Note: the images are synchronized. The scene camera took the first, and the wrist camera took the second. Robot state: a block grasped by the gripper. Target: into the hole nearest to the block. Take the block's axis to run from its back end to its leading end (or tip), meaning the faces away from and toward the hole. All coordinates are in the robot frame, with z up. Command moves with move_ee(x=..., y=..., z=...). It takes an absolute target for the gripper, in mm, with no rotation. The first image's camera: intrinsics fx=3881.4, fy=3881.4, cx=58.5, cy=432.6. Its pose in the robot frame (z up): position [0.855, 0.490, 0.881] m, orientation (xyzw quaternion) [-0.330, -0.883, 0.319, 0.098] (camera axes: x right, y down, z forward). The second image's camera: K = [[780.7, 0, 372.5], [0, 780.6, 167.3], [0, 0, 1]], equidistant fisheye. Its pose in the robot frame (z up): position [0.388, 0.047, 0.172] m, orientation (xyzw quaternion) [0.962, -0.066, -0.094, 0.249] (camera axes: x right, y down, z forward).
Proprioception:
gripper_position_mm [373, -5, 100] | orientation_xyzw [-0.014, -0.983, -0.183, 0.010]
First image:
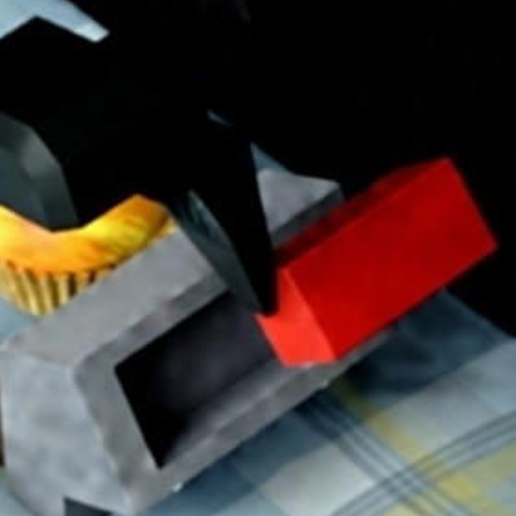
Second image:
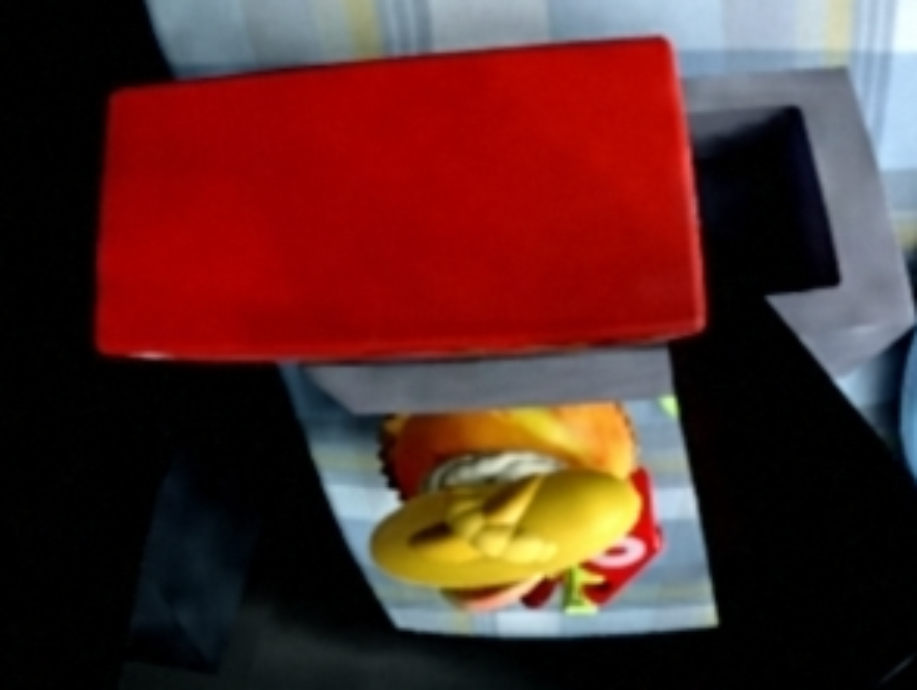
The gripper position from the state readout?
[373, -5, 100]
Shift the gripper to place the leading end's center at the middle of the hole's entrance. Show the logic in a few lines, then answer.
Now at [373, -5, 100]
Move by [31, -12, -25]
x: 373 + 31 = 404
y: -5 - 12 = -17
z: 100 - 25 = 75
Answer: move_ee(x=404, y=-17, z=75)
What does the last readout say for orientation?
[-0.014, -0.983, -0.183, 0.010]
